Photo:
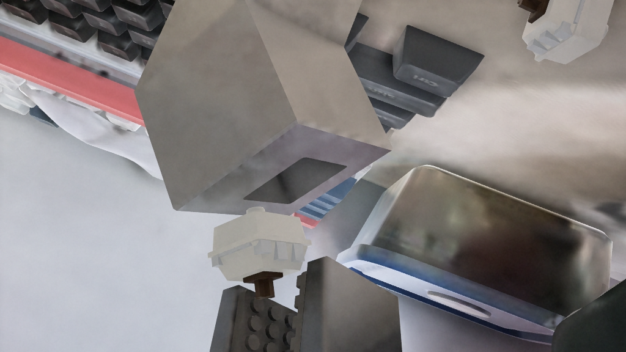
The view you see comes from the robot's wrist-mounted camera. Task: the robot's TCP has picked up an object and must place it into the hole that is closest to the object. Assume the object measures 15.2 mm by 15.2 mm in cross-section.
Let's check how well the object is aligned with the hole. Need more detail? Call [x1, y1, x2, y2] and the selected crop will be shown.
[100, 12, 440, 352]
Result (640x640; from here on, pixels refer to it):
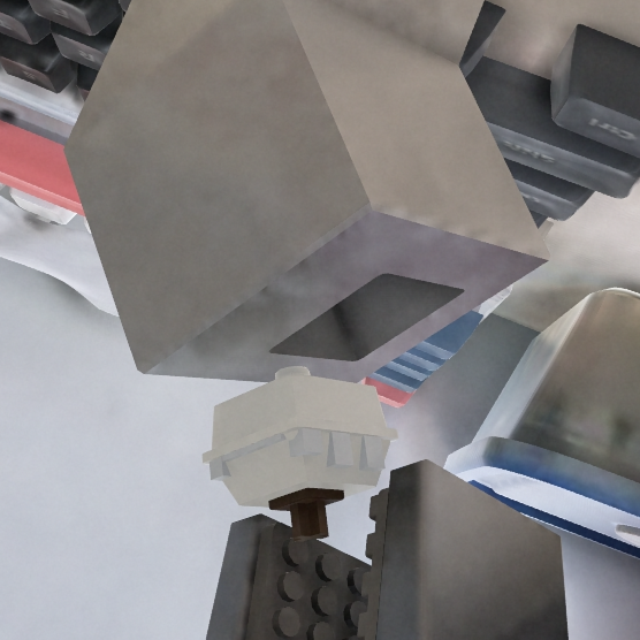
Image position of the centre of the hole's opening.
(368, 320)
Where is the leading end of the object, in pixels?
(292, 370)
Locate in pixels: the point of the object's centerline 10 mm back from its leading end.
(302, 460)
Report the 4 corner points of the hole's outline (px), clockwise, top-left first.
(265, 352), (383, 272), (467, 290), (356, 361)
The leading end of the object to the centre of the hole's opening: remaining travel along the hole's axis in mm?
2.2 mm
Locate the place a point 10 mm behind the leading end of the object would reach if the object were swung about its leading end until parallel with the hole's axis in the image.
(324, 453)
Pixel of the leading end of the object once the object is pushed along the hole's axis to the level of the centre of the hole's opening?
(285, 352)
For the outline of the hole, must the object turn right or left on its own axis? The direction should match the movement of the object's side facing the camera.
right
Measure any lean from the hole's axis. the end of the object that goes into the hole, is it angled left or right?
right
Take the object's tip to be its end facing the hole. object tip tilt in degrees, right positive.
14
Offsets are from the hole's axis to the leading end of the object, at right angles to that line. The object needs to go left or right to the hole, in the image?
Right
